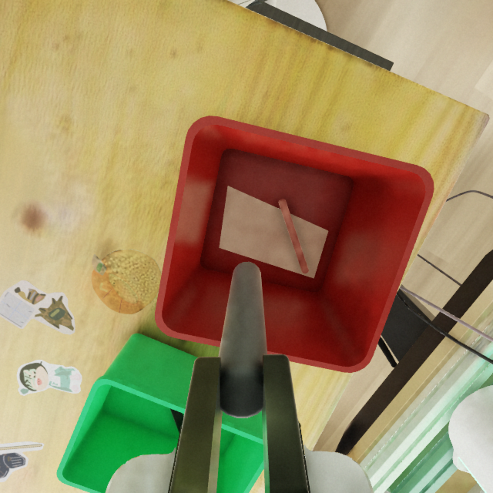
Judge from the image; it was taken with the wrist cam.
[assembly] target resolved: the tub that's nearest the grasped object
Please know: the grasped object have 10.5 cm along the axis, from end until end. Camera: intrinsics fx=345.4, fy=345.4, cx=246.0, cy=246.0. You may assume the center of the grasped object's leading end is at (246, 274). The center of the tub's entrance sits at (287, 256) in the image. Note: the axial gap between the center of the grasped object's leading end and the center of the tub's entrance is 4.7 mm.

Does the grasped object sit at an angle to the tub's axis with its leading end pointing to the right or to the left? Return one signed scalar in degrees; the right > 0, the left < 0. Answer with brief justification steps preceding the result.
Leading end at (246, 274)
50 mm back along its center line: (245, 310)
If it were straight, that would be at (245, 314)
The difference has a component of 0.6 px to the right
At about 2.34 px/mm, that's 0.6 / 2.34 = 0.3 mm
Its tail end leans asin(0.3 / 50) = 0° that way
Final answer: 0
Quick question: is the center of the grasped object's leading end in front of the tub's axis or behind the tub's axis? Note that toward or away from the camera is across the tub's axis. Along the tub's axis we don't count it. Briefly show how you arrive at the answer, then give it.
Leading end at (246, 274), tub at (287, 256)
Gap along the axis ≈ 4.7 mm
Pushed straight in, it lands at (247, 271)
Its miss has a component of 9.5 px away from the viewer
Scale that way ≈ 1.65 px/mm
Offset = 9.5 / 1.65 = 5.8 mm
Final answer: Behind
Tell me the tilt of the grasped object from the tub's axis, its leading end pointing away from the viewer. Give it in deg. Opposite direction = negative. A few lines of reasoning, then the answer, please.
If it were straight, the grasped object would be seen about 20° from end-on
It's seen about 18° from end-on
Its tail end leans 20 - 18 = 2° toward the viewer, so its leading end points away from the viewer
Final answer: 2
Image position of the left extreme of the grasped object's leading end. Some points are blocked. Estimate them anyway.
(233, 276)
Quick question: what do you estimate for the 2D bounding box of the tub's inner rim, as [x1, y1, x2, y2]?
[159, 119, 432, 370]
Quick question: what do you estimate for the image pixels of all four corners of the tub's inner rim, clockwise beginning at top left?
(197, 119), (432, 176), (361, 370), (159, 326)
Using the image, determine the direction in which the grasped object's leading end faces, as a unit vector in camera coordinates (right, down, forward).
[0.02, -0.23, 0.97]
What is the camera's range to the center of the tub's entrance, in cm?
19.9 cm
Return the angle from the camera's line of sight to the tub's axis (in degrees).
18
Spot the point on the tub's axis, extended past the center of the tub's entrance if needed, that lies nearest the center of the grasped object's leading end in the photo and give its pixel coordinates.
(287, 259)
